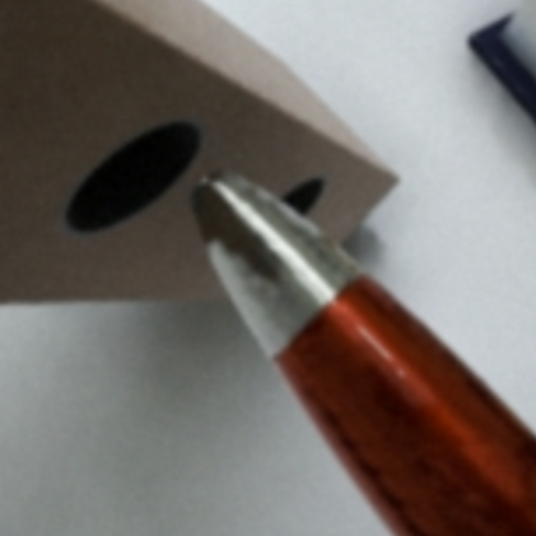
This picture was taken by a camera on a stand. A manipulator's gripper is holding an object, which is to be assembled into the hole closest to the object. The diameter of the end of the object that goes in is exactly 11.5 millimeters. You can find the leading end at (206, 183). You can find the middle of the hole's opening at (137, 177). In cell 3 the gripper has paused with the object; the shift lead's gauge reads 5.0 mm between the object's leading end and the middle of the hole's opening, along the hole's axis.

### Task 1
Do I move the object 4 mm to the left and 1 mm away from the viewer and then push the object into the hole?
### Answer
No. Tilt the object's back end 6.7° toward the viewer, pivoting on its leading end. Then make that move, and guide it straight in.

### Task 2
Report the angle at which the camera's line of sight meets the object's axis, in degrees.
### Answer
74.6°

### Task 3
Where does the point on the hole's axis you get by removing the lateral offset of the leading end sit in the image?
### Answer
(172, 217)

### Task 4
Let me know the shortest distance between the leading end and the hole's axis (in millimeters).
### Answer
4 mm
